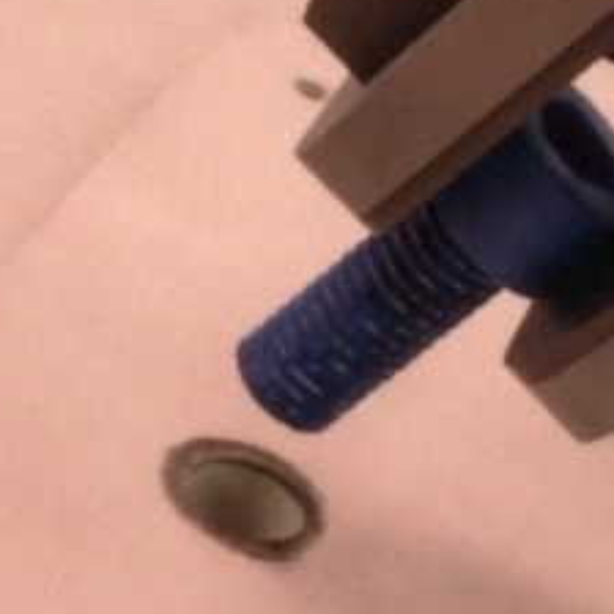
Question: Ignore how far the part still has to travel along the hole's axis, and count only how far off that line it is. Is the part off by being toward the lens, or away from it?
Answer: Toward the lens, 2.6 mm.
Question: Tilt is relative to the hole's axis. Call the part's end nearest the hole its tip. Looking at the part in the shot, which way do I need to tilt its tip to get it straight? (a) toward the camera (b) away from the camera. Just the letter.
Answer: a
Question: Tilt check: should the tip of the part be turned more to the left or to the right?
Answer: right
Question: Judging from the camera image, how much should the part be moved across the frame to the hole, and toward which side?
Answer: 0.9 mm toward the right
